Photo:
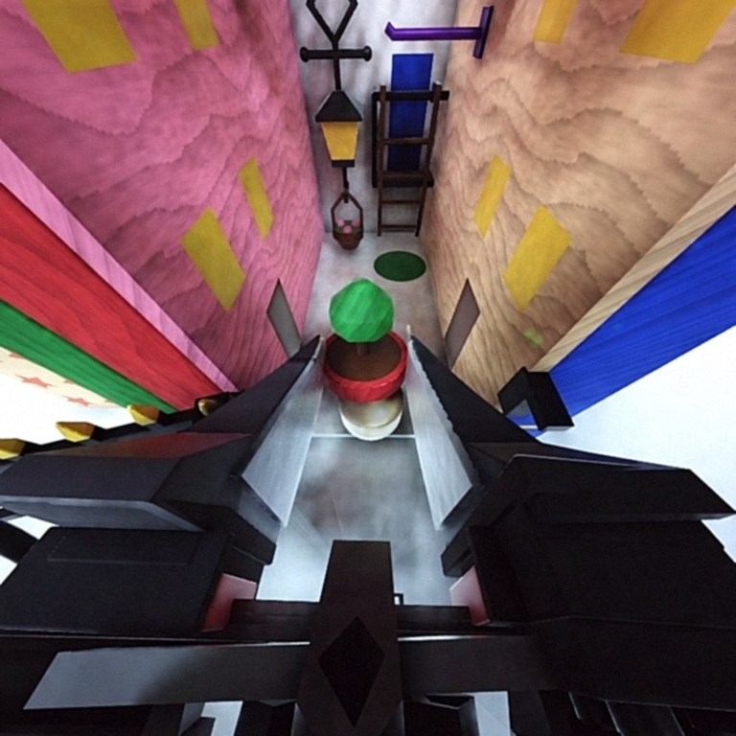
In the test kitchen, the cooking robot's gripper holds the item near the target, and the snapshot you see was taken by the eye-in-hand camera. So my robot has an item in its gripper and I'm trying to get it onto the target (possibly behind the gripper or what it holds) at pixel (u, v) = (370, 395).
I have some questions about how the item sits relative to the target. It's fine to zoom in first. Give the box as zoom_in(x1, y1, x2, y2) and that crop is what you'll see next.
zoom_in(270, 230, 510, 470)
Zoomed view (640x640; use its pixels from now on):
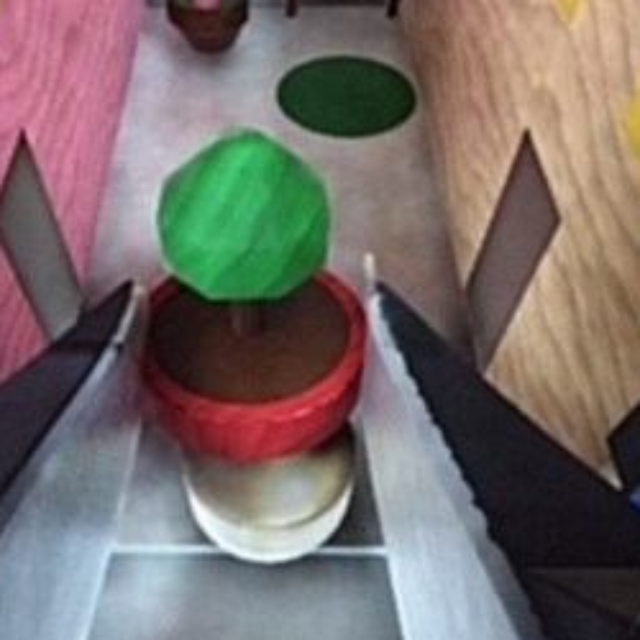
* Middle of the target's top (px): (268, 441)
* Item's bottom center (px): (252, 368)
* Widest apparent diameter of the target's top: 175 px
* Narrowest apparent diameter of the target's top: 156 px
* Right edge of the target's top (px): (357, 439)
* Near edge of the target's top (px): (271, 526)
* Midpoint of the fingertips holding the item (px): (251, 312)
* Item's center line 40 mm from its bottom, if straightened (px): (244, 179)
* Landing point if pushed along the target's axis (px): (252, 383)
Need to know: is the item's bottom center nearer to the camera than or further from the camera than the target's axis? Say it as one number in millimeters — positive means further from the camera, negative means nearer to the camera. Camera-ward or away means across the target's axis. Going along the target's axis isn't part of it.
11.5
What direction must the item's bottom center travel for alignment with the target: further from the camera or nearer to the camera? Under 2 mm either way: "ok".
Nearer
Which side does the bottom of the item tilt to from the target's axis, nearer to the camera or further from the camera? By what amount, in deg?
Nearer, 7.2°
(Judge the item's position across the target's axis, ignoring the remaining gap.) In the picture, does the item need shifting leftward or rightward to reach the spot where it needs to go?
It needs shifting rightward.
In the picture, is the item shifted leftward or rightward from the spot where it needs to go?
It's shifted leftward.
